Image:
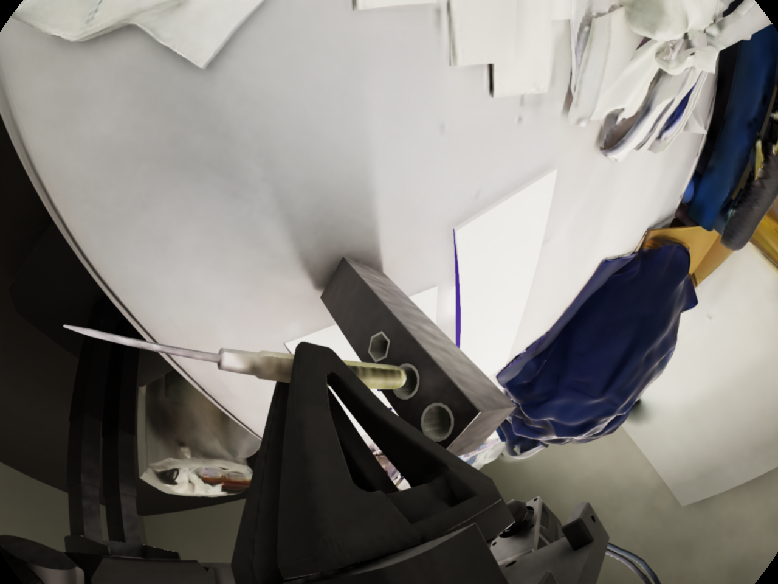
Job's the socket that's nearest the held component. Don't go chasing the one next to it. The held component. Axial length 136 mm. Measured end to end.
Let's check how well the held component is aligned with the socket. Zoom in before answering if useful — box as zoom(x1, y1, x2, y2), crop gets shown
zoom(320, 300, 450, 430)
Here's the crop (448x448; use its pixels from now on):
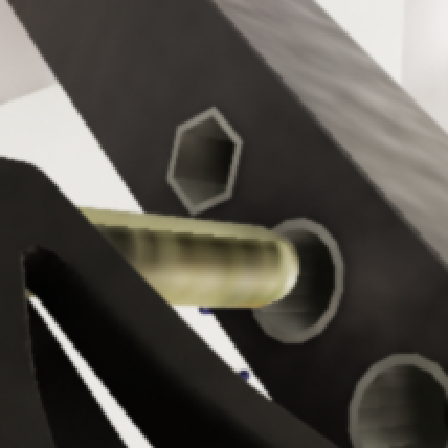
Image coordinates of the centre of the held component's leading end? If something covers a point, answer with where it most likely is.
[279, 268]
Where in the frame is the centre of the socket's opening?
[294, 280]
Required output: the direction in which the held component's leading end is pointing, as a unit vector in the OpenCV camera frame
[0.66, 0.24, 0.71]
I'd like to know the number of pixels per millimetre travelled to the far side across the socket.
5.2
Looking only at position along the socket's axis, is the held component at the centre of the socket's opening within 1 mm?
no
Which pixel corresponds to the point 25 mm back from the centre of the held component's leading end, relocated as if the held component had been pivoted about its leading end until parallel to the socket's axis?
[142, 257]
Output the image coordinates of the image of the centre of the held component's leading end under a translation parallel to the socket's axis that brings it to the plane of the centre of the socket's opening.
[306, 270]
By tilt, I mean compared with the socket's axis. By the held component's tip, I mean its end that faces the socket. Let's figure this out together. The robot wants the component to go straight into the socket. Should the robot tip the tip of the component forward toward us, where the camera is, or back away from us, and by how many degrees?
Forward toward us, 3 degrees.
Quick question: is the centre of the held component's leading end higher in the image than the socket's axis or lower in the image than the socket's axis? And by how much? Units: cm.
higher, 0.16 cm
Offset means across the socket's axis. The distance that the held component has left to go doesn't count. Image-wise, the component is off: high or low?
High
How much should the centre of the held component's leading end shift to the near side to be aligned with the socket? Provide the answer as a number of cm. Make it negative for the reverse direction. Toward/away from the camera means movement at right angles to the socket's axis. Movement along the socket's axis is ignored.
-0.22
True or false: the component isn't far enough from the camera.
True
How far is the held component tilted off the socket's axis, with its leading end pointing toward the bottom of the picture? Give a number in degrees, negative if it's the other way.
0
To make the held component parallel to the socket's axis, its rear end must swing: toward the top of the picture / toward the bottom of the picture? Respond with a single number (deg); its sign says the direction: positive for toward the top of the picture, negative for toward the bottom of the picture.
0
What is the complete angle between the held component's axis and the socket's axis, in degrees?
3 degrees
